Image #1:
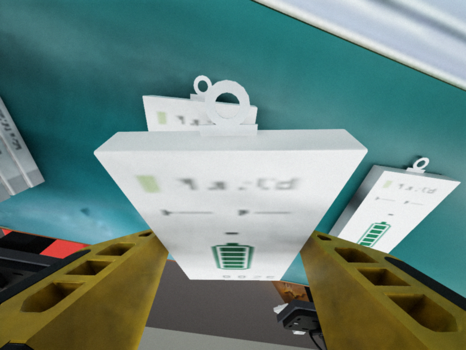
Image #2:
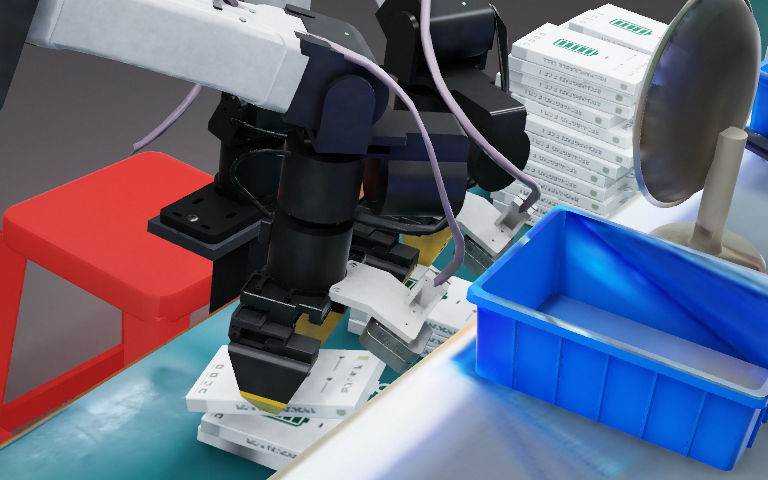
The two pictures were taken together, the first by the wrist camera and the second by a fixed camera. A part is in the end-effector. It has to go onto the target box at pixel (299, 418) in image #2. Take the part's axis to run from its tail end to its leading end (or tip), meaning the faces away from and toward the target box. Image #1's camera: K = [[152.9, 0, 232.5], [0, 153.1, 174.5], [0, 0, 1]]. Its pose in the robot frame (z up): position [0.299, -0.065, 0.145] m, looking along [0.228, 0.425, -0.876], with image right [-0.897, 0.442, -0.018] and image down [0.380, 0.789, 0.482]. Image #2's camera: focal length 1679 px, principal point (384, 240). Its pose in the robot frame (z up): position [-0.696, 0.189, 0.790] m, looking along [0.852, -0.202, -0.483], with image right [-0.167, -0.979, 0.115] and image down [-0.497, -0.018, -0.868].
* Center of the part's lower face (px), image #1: (233, 227)
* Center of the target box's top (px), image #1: (201, 184)
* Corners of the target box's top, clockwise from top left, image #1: (141, 94), (258, 106), (237, 238), (165, 232)
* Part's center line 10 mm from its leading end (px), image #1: (232, 243)
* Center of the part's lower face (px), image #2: (288, 388)
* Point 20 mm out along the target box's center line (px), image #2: (302, 397)
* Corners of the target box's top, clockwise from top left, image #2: (245, 368), (397, 418), (358, 471), (200, 417)
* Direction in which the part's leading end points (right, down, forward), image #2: [0.11, 0.90, 0.43]
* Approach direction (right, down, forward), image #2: [-0.12, 0.87, 0.48]
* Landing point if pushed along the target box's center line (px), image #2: (283, 437)
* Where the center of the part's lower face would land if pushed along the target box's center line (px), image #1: (233, 188)
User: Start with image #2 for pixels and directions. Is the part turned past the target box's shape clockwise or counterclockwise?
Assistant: counterclockwise
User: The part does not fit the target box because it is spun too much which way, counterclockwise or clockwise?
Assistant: counterclockwise
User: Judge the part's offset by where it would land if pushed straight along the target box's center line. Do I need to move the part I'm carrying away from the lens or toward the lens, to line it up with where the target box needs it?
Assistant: I need to move it away from the lens.
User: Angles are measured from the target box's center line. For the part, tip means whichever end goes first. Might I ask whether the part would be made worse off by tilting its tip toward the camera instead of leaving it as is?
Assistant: Yes
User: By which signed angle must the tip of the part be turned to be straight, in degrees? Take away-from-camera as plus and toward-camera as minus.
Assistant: +4°
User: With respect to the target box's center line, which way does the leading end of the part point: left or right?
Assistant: Right
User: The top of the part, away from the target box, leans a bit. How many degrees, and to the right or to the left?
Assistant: 13° to the left
